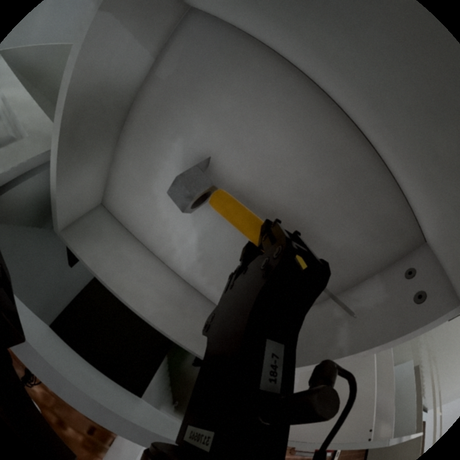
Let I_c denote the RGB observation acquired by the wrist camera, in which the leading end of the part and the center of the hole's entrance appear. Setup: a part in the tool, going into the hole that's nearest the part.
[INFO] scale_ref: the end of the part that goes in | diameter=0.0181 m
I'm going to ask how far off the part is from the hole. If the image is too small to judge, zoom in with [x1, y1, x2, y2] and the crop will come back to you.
[160, 160, 280, 280]
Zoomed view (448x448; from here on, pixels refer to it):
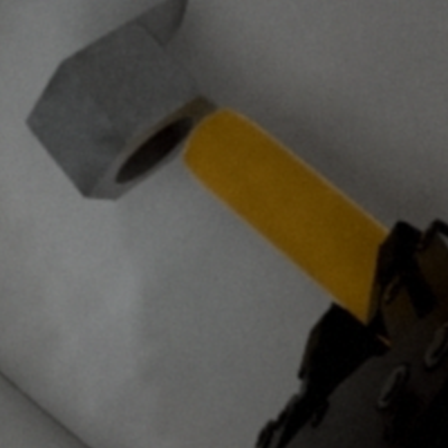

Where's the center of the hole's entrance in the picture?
(154,150)

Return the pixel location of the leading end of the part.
(200,131)

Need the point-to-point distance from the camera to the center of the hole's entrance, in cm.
17.2 cm

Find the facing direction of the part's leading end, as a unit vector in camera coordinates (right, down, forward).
[-0.76, -0.64, 0.11]

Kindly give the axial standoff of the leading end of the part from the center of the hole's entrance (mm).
3 mm

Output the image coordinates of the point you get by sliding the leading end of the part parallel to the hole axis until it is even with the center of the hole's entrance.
(190,120)

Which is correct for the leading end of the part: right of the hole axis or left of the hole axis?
Right

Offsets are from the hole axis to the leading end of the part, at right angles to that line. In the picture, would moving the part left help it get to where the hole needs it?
Yes

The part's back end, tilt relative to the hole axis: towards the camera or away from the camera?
Towards

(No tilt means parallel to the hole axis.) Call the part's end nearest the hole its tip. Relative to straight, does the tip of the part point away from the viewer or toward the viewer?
away

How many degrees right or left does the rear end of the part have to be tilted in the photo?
10° left.
